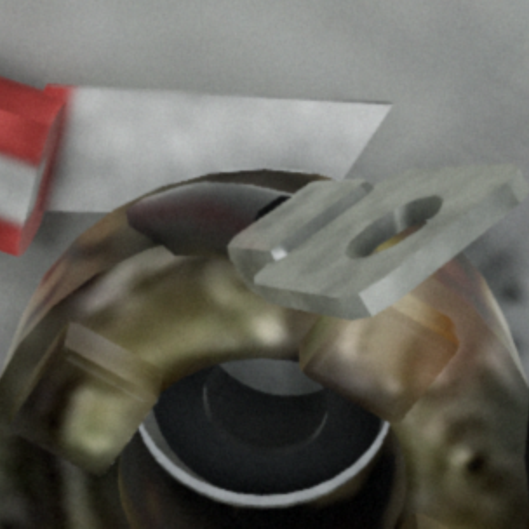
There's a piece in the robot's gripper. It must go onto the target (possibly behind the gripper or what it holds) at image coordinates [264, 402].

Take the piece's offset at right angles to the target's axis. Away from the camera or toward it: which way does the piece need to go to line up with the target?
away
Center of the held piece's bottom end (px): (263, 388)
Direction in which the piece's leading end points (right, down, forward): [0.01, -0.31, 0.95]
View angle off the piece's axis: 35.1°
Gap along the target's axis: 3.3 mm
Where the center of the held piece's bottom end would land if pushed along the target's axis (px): (267, 370)
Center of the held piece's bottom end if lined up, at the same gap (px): (260, 421)
